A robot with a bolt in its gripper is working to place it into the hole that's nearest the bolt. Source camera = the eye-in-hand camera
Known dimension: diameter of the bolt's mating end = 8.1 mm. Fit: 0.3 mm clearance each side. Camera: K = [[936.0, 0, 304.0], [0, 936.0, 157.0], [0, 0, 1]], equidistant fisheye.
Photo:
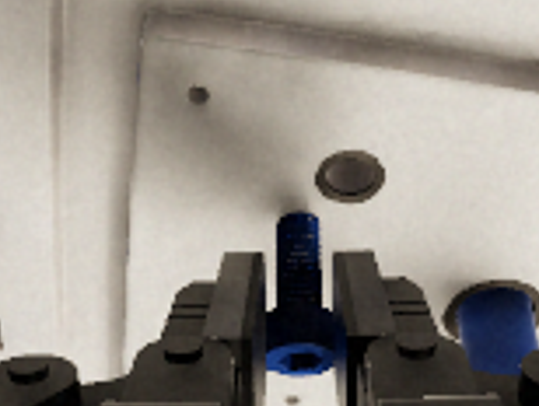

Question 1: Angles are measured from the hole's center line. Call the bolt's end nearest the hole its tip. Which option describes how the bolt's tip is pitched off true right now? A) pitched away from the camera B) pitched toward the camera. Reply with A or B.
B
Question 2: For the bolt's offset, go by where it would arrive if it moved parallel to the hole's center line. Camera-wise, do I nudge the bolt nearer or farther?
nearer
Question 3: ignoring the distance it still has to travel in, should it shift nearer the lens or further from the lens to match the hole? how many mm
nearer the lens, 8 mm
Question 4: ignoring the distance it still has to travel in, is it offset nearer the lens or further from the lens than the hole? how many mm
further from the lens, 8 mm
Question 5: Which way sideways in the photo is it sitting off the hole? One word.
left
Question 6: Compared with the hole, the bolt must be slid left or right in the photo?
Right
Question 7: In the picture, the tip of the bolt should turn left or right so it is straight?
right
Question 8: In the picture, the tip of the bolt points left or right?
left
